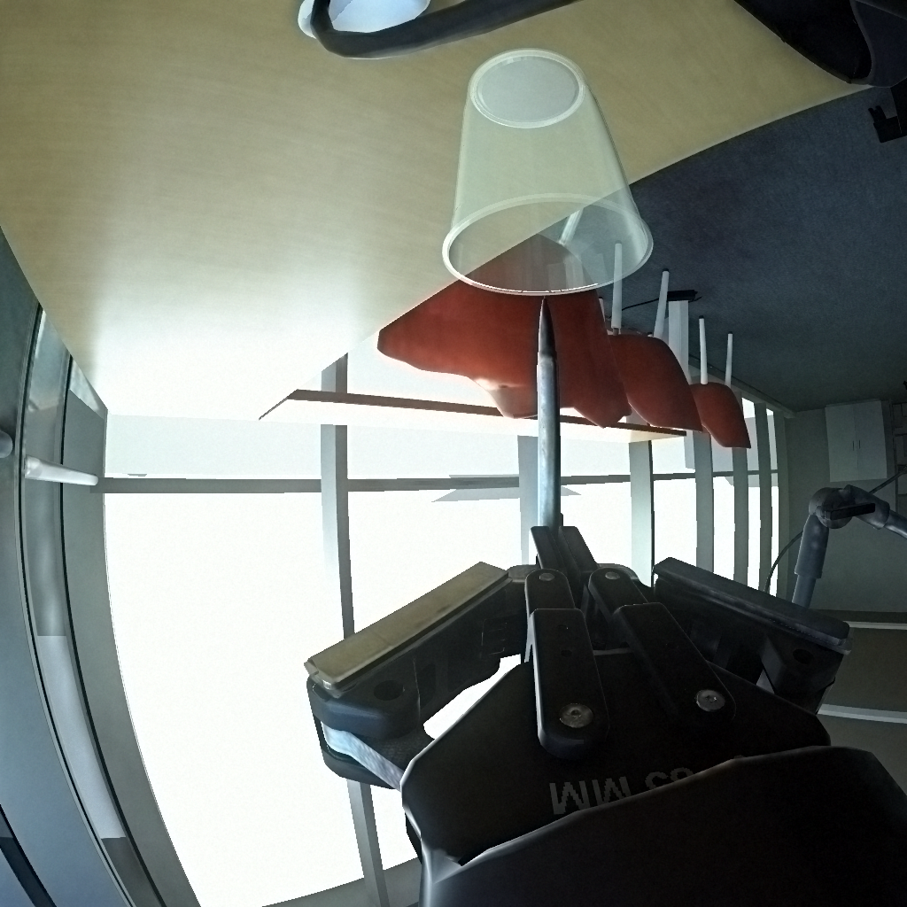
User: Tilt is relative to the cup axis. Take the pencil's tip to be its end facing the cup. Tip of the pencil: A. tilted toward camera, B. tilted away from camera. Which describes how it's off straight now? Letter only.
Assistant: B
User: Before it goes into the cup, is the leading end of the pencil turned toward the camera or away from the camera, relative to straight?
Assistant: away
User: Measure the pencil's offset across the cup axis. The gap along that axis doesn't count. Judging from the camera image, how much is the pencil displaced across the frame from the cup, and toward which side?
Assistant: 3.7 mm toward the left
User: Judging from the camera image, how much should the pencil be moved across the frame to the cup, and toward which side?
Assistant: 3.7 mm toward the right
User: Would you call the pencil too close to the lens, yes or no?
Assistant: Yes
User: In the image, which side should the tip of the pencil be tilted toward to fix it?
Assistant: Left
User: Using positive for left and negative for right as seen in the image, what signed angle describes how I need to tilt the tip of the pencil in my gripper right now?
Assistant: 2.2°
